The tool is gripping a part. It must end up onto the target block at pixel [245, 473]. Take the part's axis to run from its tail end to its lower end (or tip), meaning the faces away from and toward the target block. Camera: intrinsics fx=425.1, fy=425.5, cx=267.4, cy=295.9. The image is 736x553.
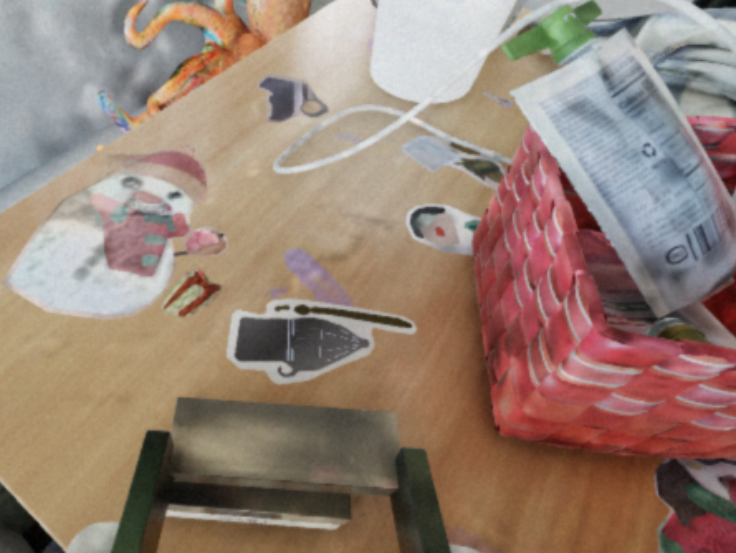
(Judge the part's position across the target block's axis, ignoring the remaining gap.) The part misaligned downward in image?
No
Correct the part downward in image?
Yes
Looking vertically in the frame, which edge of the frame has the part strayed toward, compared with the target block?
The top edge
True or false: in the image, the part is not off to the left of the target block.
True
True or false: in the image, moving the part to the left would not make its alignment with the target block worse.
True
